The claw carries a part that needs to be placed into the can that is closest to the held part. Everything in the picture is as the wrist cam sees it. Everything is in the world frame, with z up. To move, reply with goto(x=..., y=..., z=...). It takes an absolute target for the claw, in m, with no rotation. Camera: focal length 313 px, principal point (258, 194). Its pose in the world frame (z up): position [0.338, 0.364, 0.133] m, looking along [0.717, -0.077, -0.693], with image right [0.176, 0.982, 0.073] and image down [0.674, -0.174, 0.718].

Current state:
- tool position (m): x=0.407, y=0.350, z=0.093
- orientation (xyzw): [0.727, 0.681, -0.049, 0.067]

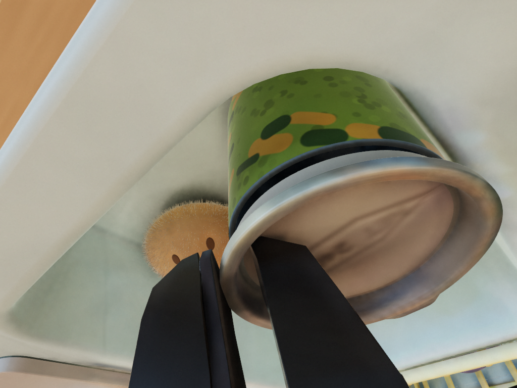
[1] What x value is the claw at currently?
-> 0.407

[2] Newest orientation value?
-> [0.727, 0.681, -0.049, 0.067]
